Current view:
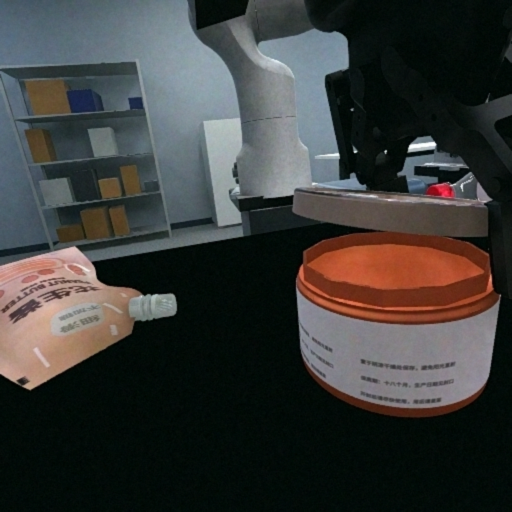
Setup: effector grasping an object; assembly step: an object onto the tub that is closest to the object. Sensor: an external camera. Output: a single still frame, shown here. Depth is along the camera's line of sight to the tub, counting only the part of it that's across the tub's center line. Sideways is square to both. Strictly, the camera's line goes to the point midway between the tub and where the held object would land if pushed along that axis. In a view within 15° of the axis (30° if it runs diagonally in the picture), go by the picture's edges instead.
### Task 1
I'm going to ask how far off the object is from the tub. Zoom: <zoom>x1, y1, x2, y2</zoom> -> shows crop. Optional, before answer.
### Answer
<zoom>212, 90, 512, 390</zoom>
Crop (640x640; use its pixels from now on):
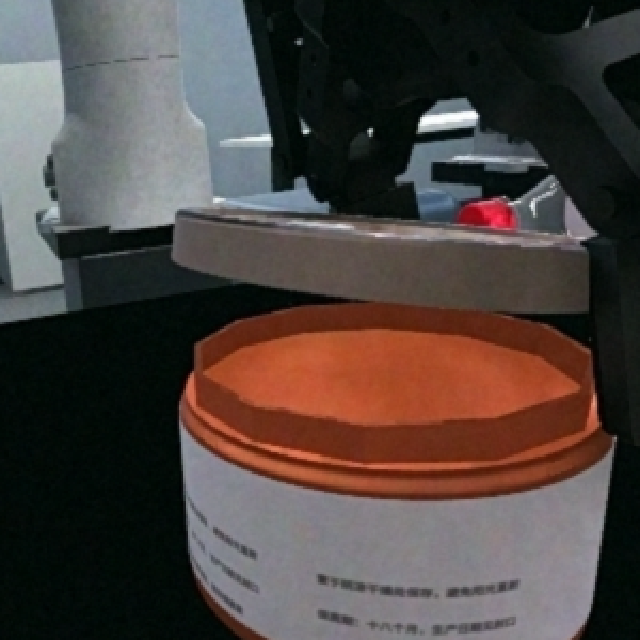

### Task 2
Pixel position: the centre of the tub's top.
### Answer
(375, 349)

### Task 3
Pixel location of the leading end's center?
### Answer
(369, 273)

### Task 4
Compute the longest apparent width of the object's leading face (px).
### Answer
444 px

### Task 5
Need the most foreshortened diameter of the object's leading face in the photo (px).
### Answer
44 px

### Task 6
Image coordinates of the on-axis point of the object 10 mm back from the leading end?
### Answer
(377, 226)

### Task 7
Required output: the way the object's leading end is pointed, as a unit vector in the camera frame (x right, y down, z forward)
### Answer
[-0.07, 0.97, 0.25]

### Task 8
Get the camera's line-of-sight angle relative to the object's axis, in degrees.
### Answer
84°

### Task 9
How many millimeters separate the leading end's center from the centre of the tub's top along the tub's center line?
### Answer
14.8 mm

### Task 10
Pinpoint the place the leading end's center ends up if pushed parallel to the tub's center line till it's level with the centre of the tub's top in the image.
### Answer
(368, 338)

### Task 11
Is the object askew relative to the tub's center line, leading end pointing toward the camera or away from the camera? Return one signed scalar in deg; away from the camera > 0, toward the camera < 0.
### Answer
-7

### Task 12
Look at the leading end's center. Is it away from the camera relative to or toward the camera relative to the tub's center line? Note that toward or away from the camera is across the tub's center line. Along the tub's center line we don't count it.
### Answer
Away

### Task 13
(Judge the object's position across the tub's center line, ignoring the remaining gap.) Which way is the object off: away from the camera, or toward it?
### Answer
away

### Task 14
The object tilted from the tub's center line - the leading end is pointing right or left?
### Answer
Left

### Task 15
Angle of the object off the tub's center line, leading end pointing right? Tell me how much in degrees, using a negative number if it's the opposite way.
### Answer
-8

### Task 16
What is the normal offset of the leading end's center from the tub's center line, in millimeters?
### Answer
7.4 mm
